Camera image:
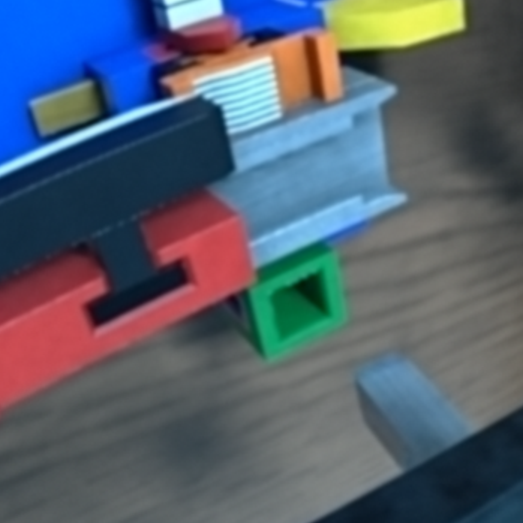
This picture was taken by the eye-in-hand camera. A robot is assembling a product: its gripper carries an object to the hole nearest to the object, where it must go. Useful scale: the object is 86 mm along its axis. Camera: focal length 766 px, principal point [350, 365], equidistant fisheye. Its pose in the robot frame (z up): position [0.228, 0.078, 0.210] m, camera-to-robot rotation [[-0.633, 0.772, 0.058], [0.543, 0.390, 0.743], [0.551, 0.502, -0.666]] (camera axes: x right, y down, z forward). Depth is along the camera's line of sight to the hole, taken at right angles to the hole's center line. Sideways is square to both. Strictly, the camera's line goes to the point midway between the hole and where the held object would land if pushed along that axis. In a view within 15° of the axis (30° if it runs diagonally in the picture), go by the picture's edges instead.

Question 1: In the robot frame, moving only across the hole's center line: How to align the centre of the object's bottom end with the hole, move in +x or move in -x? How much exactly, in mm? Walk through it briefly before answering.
Move down in the image ≈ -1.0 mm, along [1.00, -0.06, 0.00]
Move away from the camera ≈ -9.2 mm, along [0.06, 1.00, 0.00]
x: -1.0 × 1.0 + -9.2 × 0.06 = -1.6 mm
=> -x, 1.6 mm
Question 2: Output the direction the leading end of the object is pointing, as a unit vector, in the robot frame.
[-0.09, 0.06, -0.99]
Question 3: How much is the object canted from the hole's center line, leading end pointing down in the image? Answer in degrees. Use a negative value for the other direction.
-5
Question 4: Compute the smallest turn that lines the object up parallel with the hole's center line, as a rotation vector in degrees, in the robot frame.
[-3, -5, 0]
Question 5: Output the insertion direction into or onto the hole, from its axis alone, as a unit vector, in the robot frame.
[0.00, 0.00, -1.00]
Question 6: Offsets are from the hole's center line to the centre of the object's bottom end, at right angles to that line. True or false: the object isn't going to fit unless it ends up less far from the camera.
True
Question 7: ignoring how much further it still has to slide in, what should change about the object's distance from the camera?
make it closer
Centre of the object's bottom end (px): [374, 378]
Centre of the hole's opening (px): [300, 307]
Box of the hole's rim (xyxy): [268, 269, 330, 344]
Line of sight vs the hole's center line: 43 degrees
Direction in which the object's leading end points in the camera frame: [-0.46, -0.55, 0.70]
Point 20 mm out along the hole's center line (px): [341, 343]
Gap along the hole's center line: 27.4 mm
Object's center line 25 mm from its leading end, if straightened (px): [437, 434]
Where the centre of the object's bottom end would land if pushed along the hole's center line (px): [316, 326]
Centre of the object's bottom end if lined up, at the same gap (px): [358, 358]
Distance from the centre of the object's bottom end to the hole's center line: 9.2 mm
